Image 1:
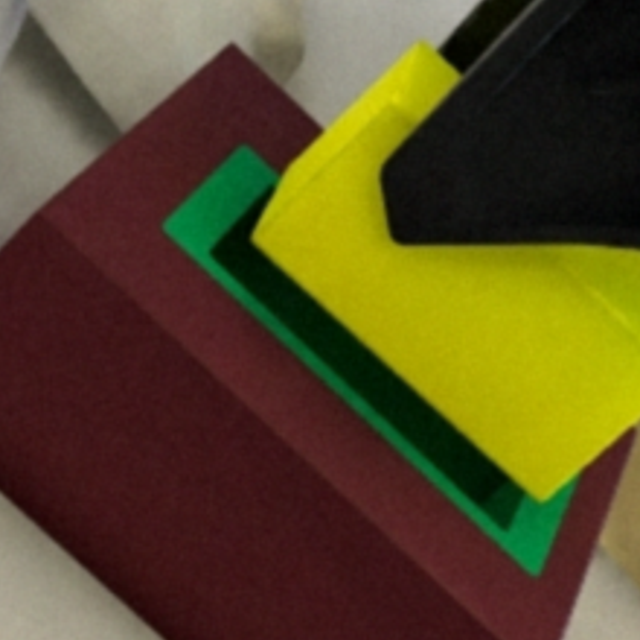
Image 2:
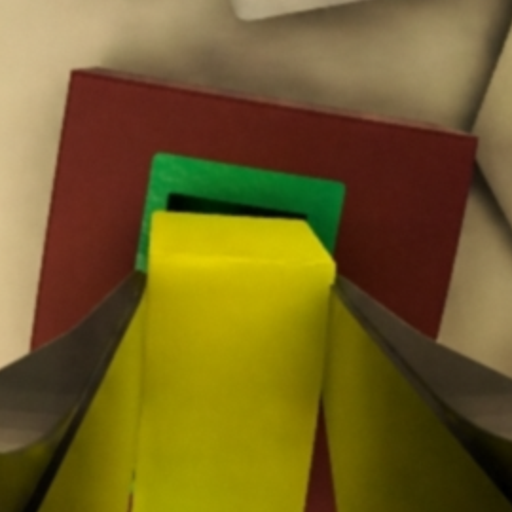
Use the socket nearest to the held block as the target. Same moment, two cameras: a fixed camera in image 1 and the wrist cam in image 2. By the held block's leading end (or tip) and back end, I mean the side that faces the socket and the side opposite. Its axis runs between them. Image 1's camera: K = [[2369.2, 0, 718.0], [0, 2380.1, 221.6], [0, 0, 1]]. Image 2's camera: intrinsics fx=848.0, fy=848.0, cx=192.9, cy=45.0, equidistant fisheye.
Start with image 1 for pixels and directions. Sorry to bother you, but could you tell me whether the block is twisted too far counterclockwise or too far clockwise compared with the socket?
Counterclockwise
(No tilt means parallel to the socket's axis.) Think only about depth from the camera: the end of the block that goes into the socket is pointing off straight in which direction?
Toward the camera
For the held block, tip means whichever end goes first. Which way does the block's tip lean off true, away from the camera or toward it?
Toward
